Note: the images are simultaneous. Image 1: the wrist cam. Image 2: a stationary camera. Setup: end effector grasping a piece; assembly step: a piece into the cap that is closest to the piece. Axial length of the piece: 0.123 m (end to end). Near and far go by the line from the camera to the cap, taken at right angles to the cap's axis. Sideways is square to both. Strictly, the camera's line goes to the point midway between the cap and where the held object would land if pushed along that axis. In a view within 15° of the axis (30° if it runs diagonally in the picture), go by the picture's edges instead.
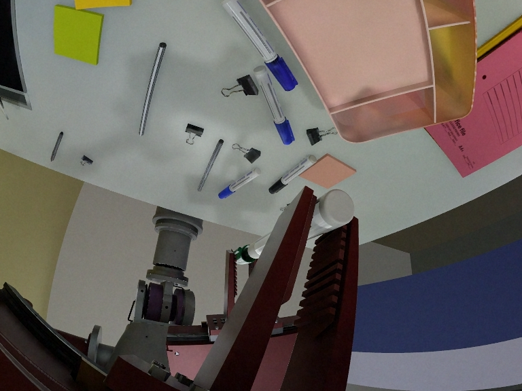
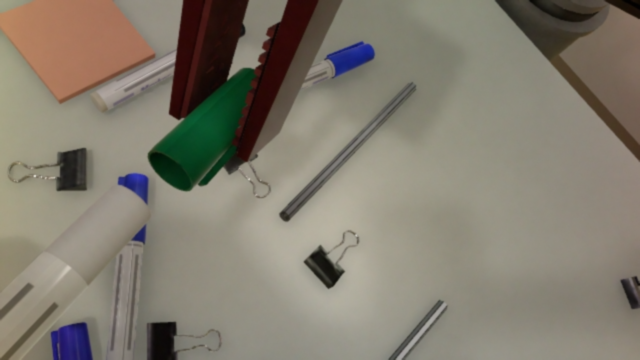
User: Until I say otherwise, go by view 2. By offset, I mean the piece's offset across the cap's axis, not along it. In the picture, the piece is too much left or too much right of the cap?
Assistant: Too much left
